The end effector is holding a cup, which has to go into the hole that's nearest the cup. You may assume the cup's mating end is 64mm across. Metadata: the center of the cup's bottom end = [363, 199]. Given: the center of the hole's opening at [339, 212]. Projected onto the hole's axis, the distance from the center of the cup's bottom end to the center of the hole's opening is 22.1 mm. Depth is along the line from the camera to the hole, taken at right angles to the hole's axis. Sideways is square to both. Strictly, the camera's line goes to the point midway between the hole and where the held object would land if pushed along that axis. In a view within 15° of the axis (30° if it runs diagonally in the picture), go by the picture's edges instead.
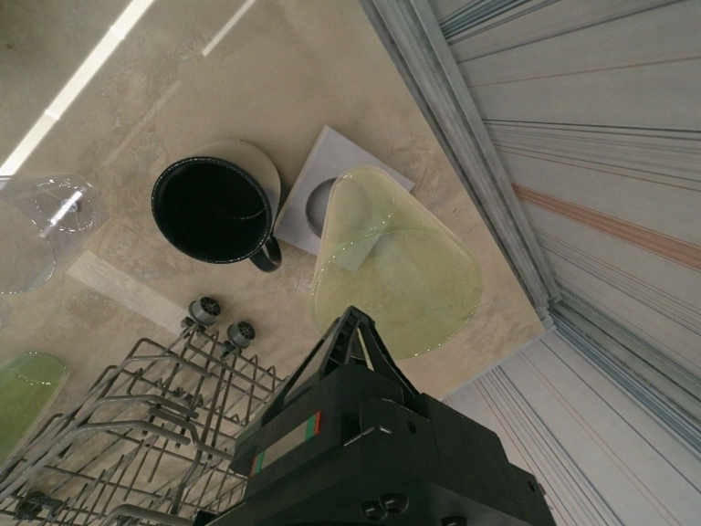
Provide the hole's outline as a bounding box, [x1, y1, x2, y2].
[305, 177, 373, 243]
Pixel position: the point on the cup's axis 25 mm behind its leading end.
[367, 210]
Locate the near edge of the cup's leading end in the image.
[347, 169]
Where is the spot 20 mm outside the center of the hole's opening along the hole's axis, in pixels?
[342, 219]
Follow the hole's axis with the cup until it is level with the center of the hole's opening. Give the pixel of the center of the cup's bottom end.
[358, 193]
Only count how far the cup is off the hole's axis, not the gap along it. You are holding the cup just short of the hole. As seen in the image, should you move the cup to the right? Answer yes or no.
No
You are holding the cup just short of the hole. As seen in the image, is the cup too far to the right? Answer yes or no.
Yes
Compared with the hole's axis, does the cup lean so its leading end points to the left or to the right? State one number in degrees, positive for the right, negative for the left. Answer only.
+7
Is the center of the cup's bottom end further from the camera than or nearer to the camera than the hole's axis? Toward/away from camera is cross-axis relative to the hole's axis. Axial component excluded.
nearer
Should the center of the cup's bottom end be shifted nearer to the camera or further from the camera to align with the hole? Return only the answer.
further
